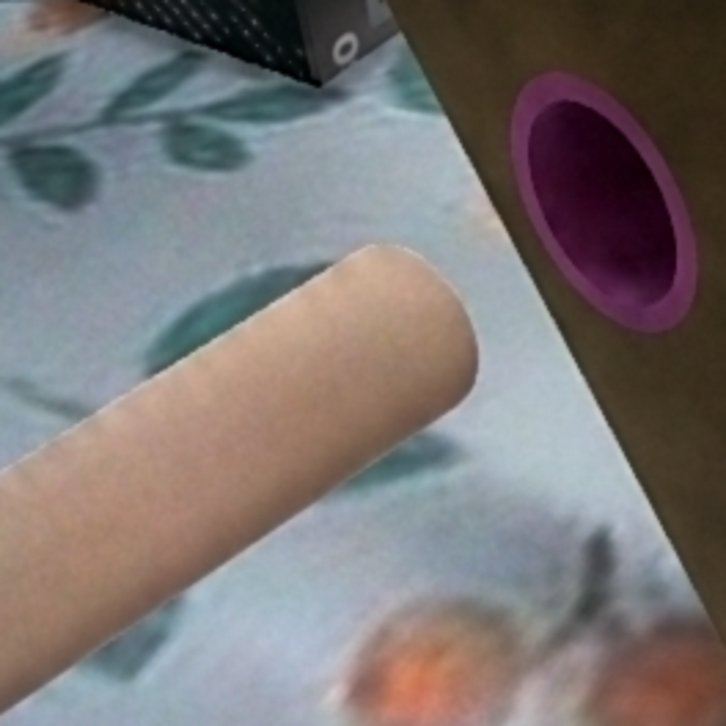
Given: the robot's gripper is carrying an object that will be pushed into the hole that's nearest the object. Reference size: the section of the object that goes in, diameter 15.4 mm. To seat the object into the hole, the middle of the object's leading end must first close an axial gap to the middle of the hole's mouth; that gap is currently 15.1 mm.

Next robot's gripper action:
Shift the object 0.0044 m closer to the camera. Then push it straight in.
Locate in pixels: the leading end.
(446, 304)
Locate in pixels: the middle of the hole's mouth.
(599, 206)
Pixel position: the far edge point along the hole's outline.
(552, 234)
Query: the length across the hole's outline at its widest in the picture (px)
227 px
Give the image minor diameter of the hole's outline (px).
116 px
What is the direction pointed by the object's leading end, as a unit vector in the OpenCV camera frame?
[0.76, -0.55, 0.34]
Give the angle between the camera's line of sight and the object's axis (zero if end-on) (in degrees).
65°
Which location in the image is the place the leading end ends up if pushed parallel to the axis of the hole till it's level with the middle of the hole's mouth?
(580, 224)
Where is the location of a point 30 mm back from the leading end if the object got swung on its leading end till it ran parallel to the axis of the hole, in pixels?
(148, 481)
